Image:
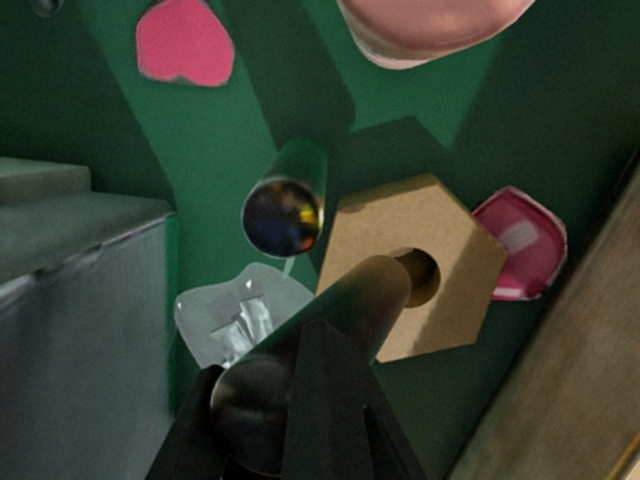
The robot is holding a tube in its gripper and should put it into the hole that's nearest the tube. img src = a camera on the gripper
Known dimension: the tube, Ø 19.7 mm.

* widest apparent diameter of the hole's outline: 66 px
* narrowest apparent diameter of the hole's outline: 61 px
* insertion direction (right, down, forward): [0.10, -0.28, 0.95]
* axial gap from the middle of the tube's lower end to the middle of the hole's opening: 26.8 mm
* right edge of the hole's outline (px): (440, 275)
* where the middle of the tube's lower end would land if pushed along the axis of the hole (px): (380, 258)
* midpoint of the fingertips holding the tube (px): (279, 355)
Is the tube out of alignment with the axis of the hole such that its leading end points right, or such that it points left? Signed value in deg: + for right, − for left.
10
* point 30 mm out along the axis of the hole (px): (412, 311)
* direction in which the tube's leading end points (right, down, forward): [0.29, -0.14, 0.95]
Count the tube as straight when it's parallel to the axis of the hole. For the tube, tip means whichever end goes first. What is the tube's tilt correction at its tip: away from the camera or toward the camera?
The tip needs 9° toward the camera.
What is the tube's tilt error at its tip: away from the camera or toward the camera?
The tip is off by 9° away from the camera.
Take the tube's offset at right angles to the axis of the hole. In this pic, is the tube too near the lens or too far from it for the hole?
Too near
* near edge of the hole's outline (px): (405, 247)
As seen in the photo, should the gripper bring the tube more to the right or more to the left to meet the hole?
It should bring it more to the right.
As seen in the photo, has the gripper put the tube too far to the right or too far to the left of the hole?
It has put it too far to the left.
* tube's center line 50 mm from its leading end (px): (341, 330)
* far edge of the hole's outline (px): (409, 308)
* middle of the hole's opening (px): (407, 278)
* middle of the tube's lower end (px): (381, 284)
